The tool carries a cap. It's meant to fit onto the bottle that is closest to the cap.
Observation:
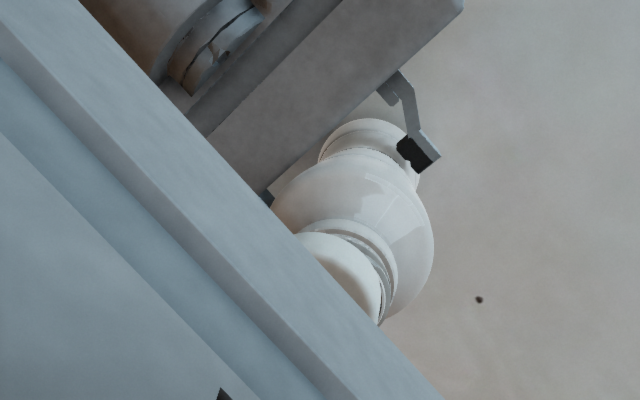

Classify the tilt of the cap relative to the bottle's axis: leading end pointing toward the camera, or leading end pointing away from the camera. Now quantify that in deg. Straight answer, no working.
0 deg

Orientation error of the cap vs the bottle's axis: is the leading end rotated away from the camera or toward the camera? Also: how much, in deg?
0 deg

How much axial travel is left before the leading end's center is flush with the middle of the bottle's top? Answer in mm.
3 mm

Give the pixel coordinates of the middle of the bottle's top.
(331, 299)

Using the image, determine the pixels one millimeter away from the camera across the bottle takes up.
2.9

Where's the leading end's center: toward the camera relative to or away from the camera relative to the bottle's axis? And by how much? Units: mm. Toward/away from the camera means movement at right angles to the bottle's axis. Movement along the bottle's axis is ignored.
Toward, 3 mm

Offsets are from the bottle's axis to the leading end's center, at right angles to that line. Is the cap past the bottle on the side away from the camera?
No

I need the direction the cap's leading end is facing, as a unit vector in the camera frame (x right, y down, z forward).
[0.18, -0.29, 0.94]

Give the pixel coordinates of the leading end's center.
(316, 291)

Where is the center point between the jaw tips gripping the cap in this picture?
(314, 296)

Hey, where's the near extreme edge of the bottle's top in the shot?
(346, 251)

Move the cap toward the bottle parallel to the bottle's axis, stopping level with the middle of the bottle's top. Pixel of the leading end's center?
(318, 286)

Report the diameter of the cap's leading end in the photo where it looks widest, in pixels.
129 px

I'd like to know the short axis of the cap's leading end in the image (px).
113 px

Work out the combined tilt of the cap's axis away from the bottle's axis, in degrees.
1 deg
